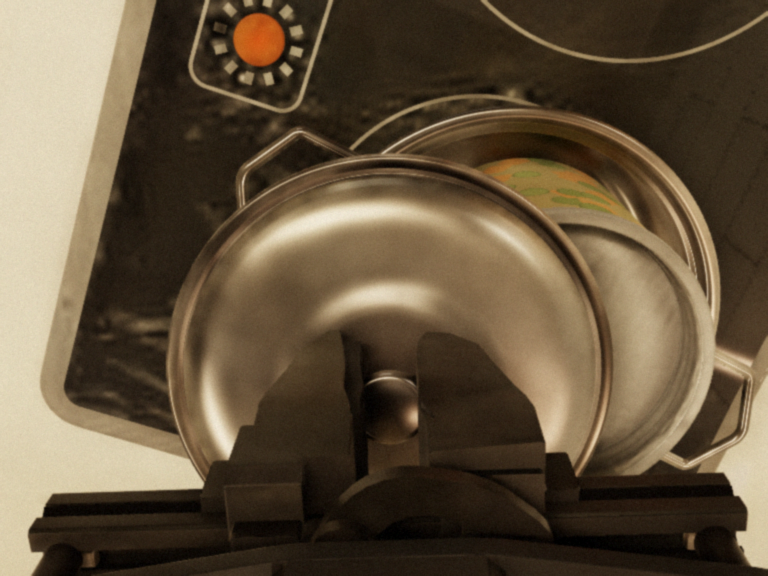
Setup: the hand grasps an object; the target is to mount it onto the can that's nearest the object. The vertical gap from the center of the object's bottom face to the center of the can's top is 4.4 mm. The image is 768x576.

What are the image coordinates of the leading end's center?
[389, 376]
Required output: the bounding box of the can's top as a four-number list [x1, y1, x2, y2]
[394, 209, 715, 502]
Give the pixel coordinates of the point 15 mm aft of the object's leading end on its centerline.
[389, 404]
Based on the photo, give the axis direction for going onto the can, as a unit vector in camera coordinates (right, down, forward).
[0.00, -0.34, 0.94]
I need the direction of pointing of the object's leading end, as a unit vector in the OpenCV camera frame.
[0.00, -0.25, 0.97]
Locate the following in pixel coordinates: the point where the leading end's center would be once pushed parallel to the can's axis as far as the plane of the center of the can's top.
[389, 367]
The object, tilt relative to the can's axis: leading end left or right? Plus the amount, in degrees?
Left, 1 degree
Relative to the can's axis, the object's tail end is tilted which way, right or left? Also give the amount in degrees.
Right, 1 degree
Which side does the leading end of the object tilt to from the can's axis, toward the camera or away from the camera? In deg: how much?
Away, 5 degrees
